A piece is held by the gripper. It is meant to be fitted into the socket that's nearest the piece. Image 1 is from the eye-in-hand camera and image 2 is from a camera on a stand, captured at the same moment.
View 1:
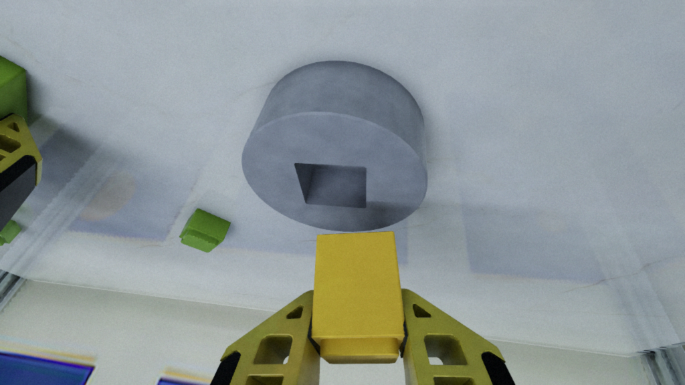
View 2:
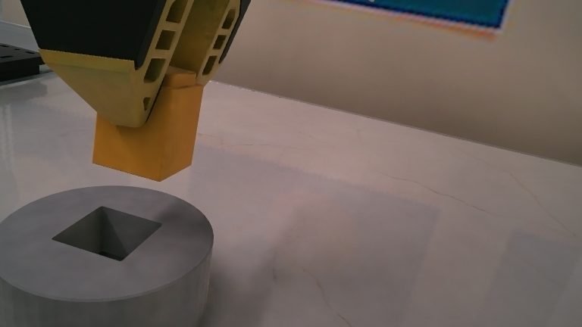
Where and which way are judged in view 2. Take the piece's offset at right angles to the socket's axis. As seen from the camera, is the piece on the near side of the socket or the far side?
far

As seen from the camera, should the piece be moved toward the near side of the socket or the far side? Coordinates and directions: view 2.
near

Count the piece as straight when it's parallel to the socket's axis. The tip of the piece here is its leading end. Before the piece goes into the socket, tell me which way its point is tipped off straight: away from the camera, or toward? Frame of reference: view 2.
Toward

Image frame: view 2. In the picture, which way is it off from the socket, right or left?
right

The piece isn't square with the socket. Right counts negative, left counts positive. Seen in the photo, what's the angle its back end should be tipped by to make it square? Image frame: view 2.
5°

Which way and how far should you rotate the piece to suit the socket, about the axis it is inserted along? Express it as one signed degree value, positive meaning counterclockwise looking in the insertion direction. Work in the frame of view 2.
-2°
